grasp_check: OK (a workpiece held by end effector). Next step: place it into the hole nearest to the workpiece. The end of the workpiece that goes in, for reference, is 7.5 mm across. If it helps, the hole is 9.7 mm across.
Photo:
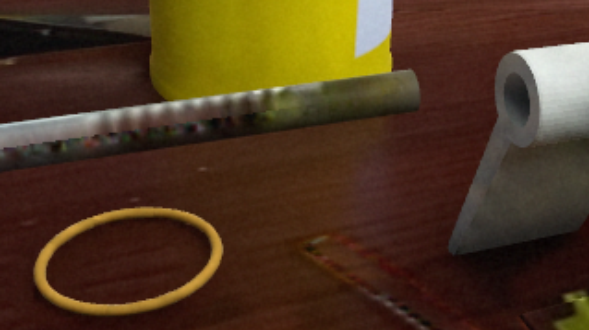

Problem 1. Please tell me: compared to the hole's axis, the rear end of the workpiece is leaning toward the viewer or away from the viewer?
Away
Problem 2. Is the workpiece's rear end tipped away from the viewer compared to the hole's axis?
Yes
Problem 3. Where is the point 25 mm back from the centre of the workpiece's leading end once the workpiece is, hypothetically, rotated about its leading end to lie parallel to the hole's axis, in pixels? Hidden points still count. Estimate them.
[272, 109]
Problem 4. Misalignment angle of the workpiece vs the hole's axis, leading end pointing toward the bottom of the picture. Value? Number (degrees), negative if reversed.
-1
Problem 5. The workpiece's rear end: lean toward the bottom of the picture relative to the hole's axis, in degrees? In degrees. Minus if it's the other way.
1
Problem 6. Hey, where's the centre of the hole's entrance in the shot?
[516, 100]
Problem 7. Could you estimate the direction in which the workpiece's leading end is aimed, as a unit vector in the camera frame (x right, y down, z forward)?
[0.93, -0.15, 0.34]
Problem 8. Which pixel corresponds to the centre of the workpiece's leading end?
[413, 90]
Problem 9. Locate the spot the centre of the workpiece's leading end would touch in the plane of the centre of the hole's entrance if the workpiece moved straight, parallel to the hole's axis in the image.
[494, 79]
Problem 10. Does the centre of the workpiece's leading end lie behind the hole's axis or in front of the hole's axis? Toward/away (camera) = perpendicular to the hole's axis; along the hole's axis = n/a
Behind
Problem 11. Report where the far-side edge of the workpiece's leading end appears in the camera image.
[407, 91]
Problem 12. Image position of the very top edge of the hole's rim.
[512, 72]
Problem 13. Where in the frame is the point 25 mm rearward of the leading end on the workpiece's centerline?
[270, 111]
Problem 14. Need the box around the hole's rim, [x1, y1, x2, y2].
[503, 72, 530, 127]
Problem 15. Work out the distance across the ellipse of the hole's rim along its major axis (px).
56
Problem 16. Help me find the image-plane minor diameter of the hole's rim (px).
25
